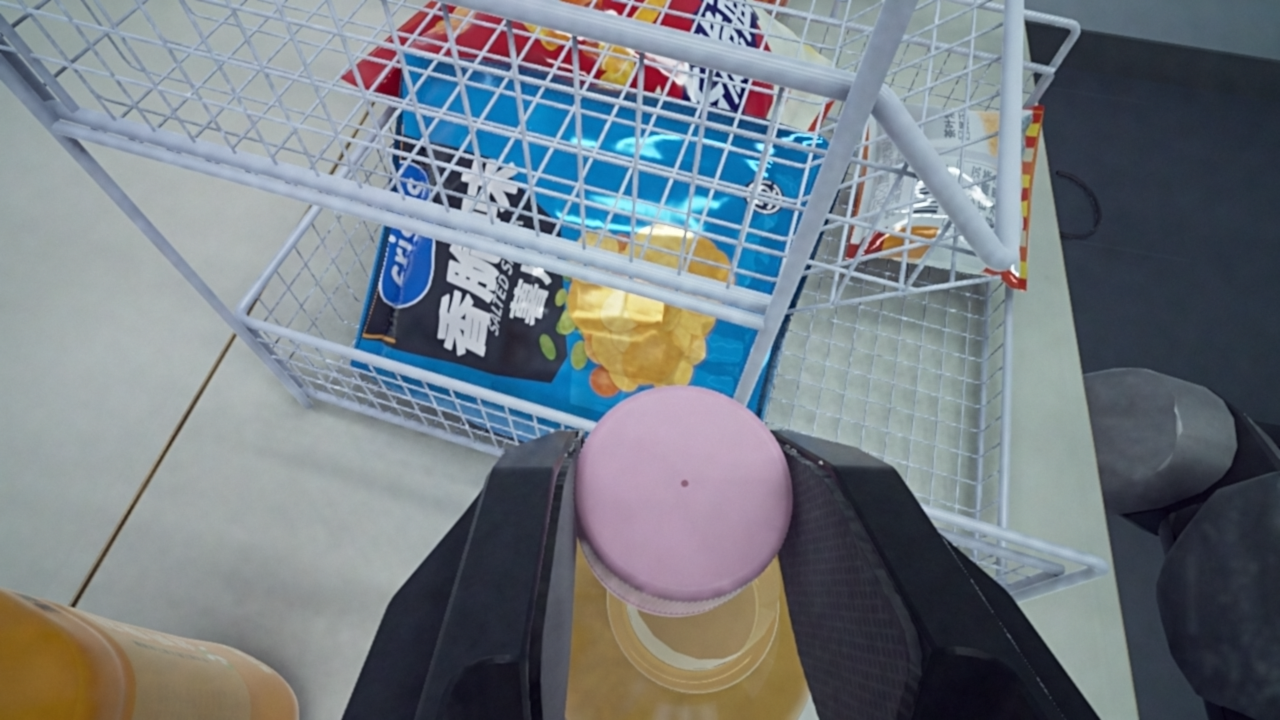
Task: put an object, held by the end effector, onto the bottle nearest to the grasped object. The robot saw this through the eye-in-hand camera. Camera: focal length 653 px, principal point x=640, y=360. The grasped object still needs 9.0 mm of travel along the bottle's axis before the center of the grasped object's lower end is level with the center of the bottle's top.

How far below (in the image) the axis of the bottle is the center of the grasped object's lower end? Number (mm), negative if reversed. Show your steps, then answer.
Lower end at x=671, y=515, bottle at x=705, y=577
Gap along the axis ≈ 9.0 mm
Pushed straight on, it lands at x=667, y=530
Its miss has a component of 46.6 px up in the image
Scale that way ≈ 6.23 px/mm
Offset = 46.6 / 6.23 = 7.5 mm
=> -7.5
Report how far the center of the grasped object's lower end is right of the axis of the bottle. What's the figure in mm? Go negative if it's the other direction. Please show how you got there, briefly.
Lower end at x=671, y=515, bottle at x=705, y=577
Gap along the axis ≈ 9.0 mm
Pushed straight on, it lands at x=667, y=530
Its miss has a component of 36.3 px left
Scale that way ≈ 6.11 px/mm
Offset = 36.3 / 6.11 = 5.9 mm
=> -5.9
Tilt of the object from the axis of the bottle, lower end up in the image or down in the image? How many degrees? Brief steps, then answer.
Lower end at x=671, y=515
10 mm back along its center line: x=678, y=498
If it were straight, that would be at x=678, y=494
The difference has a component of 4.4 px down in the image
At about 6.93 px/mm, that's 4.4 / 6.93 = 0.6 mm
Its tail end leans asin(0.6 / 10) = 3° that way, so its lower end points up in the image
=> up, 3°
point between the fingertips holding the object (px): x=670, y=434
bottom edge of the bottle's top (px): x=709, y=661
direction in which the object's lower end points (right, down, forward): [-0.05, 0.44, 0.90]
